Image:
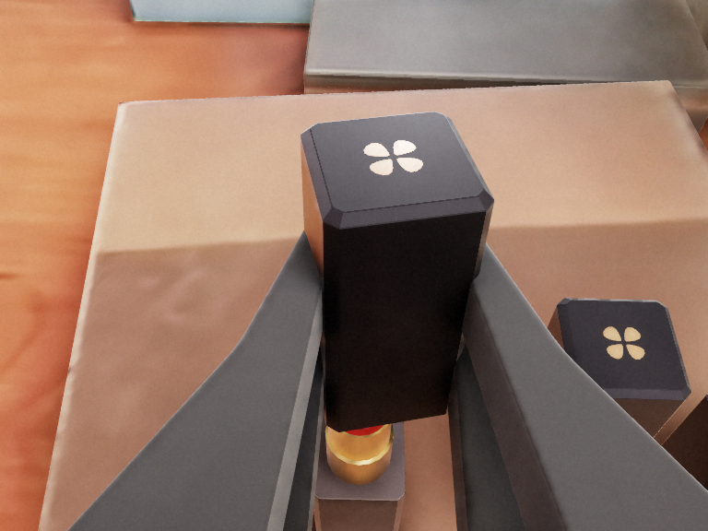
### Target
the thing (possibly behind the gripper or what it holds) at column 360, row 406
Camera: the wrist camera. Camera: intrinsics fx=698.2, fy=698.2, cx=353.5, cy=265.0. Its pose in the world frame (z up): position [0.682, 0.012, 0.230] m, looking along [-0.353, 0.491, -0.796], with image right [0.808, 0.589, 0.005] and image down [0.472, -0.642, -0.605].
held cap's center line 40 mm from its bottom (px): (391, 182)
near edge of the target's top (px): (358, 438)
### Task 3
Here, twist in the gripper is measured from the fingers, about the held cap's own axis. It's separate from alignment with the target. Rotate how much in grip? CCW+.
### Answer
-12.7°
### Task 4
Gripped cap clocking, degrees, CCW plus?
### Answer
+12.7°
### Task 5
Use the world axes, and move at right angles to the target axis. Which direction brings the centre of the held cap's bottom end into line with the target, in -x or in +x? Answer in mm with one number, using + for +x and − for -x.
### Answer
-5.0
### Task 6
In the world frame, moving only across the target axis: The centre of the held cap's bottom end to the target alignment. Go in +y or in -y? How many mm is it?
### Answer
+y, 2.4 mm
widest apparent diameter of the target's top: 66 px
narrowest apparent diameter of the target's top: 60 px
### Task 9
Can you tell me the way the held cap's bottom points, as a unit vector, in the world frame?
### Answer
[0.07, -0.12, -0.99]
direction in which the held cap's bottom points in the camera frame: [-0.02, 0.71, 0.71]
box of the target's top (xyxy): [327, 377, 393, 438]
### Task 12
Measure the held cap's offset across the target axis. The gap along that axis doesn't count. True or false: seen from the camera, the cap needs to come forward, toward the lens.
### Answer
False
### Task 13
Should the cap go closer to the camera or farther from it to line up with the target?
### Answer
Farther
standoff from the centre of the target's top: 23.9 mm
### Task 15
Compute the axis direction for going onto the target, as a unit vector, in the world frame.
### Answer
[0.00, 0.00, -1.00]
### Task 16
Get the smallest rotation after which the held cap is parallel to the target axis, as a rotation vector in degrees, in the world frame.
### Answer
[7, 4, 0]
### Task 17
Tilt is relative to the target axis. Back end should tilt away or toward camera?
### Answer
toward
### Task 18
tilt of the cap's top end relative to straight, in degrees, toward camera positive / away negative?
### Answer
-7.8°
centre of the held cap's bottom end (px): (377, 370)
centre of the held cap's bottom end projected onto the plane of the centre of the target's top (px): (373, 430)
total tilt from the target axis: 7.8°
